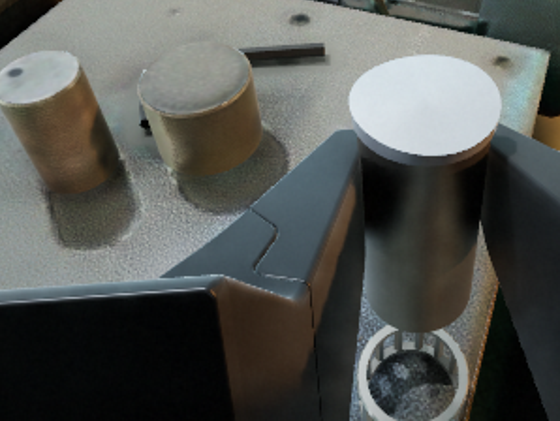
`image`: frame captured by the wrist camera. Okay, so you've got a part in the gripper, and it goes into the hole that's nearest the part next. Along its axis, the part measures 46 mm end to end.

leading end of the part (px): (417, 284)
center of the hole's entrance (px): (412, 372)
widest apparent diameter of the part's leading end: 106 px
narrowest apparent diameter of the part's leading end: 94 px
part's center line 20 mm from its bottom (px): (420, 215)
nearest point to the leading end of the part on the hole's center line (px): (417, 295)
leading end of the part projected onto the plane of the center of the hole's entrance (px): (412, 362)
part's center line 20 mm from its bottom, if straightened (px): (421, 222)
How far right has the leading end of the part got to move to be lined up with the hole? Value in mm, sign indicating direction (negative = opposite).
0.2
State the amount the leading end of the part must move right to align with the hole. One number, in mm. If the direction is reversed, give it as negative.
0.2
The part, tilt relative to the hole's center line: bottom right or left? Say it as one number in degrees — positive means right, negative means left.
1
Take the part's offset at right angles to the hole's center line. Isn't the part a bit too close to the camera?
No
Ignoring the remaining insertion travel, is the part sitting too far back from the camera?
Yes.
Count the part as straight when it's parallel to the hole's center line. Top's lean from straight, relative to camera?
4° away from the camera.
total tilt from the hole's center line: 4°
